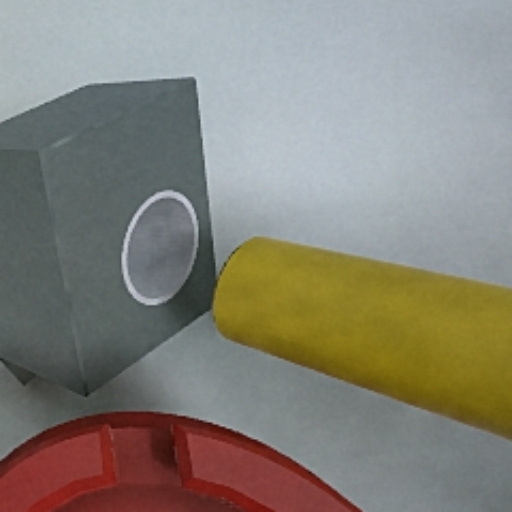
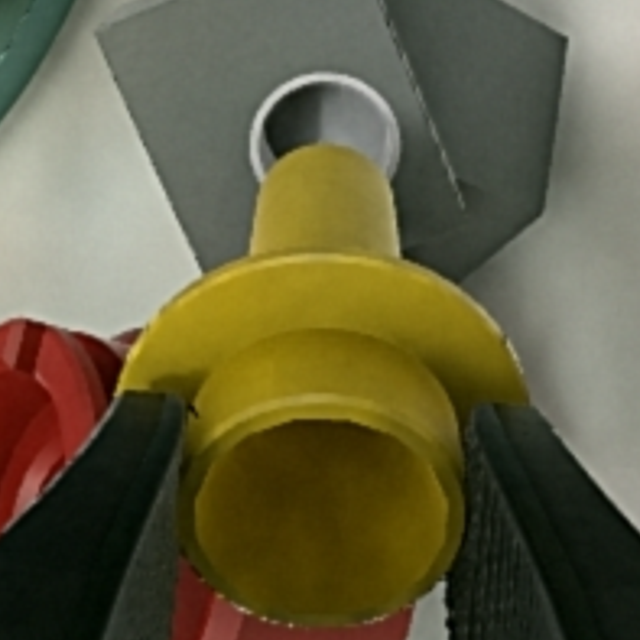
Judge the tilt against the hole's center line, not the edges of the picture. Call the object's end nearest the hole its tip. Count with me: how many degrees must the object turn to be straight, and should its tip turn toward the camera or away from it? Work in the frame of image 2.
4 degrees, away from the camera.
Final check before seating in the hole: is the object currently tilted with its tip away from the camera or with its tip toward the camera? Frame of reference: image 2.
It is tilted with its tip 4° toward the camera.
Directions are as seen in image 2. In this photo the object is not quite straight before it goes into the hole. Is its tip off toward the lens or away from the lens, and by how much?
Toward the lens, 4°
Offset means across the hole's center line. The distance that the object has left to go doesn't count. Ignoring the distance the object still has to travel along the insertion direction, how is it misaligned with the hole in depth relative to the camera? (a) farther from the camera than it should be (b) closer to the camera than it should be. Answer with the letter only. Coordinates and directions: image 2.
a
